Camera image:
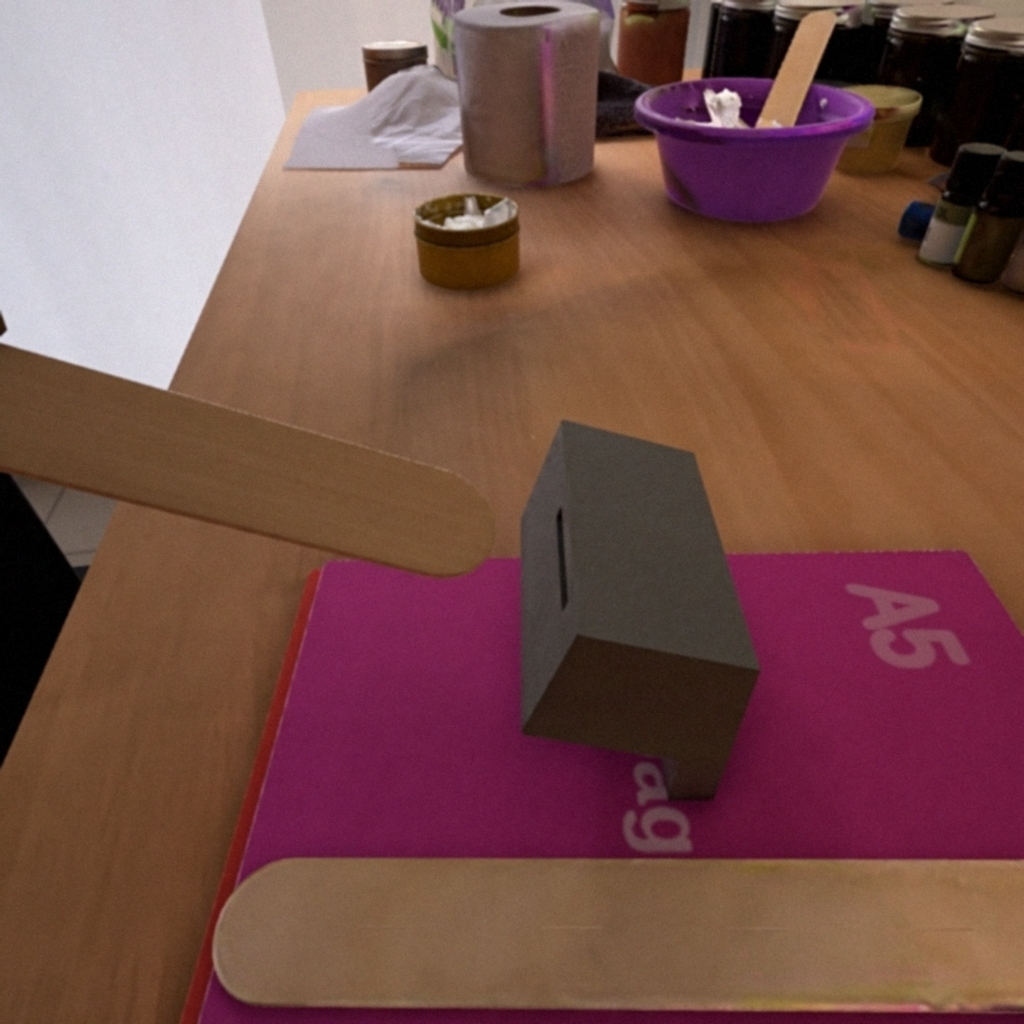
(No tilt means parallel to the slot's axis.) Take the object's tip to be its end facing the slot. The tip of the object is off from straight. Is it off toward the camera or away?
away
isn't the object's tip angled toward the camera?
no
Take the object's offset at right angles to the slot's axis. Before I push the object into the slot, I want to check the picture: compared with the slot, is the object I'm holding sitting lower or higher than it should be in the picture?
higher
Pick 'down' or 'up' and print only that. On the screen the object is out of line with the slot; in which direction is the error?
up
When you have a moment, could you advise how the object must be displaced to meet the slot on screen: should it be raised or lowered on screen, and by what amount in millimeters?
Lowered, 1.0 mm
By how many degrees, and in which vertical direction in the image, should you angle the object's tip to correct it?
3° up
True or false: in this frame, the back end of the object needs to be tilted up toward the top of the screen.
False
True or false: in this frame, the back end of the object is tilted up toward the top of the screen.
True
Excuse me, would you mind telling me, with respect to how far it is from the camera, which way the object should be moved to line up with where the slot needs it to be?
Nearer the camera
